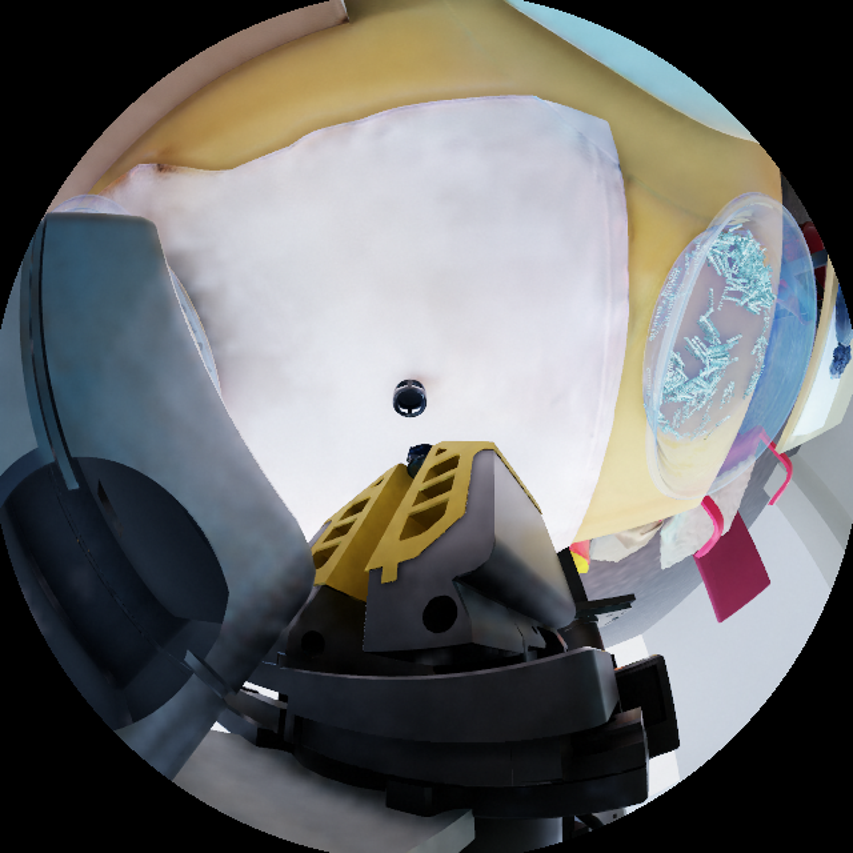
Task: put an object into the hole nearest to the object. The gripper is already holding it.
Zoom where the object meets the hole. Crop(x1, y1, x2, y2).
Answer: crop(350, 350, 490, 490)
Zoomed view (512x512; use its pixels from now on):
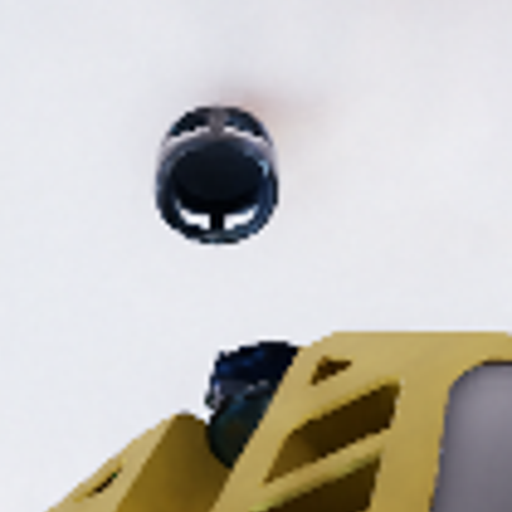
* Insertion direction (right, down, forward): [-0.02, -0.55, 0.83]
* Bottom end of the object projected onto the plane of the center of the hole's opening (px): [267, 218]
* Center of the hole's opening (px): [216, 194]
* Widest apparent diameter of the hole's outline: 105 px
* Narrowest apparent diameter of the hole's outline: 90 px
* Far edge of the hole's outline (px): [216, 239]
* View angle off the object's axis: 45 deg
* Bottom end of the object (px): [272, 386]
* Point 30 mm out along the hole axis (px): [210, 335]
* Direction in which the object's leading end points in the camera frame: [0.00, -0.63, 0.78]

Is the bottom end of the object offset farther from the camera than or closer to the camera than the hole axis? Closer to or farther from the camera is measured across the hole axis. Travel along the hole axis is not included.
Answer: Farther

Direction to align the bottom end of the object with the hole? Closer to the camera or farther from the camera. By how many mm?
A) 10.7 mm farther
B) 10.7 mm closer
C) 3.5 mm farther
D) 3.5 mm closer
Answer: D
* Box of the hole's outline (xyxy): [164, 148, 268, 238]

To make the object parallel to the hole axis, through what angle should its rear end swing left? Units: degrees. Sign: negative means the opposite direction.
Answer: -1
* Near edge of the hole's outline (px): [216, 147]
